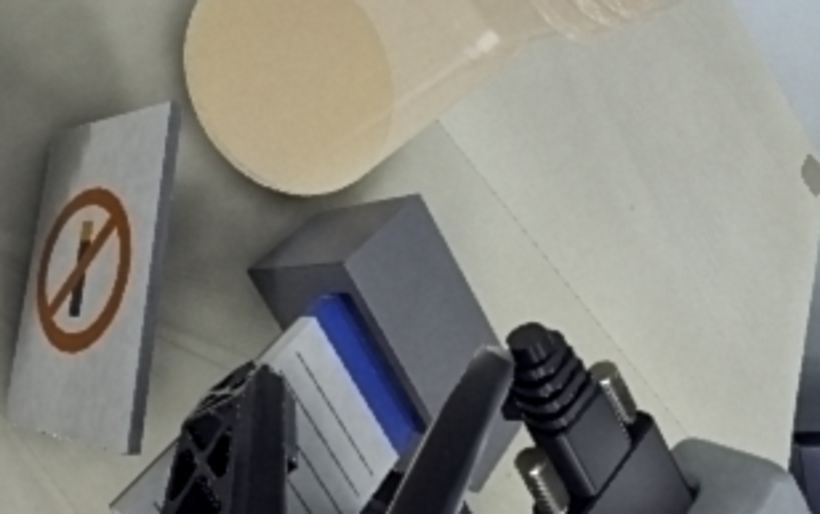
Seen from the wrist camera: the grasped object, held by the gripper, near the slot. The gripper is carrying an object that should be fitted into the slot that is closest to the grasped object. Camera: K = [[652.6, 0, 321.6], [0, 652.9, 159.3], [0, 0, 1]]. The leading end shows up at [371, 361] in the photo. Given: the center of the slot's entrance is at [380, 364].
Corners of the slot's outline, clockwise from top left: [328, 292], [349, 292], [432, 435], [409, 430]
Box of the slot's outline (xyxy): [328, 292, 432, 435]
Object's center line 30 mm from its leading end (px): [316, 426]
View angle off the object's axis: 61.3 degrees
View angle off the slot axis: 61.6 degrees
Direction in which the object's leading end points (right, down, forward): [0.62, -0.49, 0.61]
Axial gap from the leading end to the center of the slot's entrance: 3 mm
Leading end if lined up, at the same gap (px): [375, 370]
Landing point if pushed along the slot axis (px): [376, 355]
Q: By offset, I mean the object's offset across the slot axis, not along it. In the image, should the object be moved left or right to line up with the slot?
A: Right
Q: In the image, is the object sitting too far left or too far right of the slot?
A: Left
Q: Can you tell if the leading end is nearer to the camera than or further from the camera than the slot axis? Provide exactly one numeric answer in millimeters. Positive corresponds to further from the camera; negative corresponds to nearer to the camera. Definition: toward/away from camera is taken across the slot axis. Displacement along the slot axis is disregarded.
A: -2
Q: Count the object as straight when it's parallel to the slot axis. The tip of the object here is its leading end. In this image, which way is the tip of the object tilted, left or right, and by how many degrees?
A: Left, 1.7 degrees
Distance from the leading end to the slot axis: 4 mm
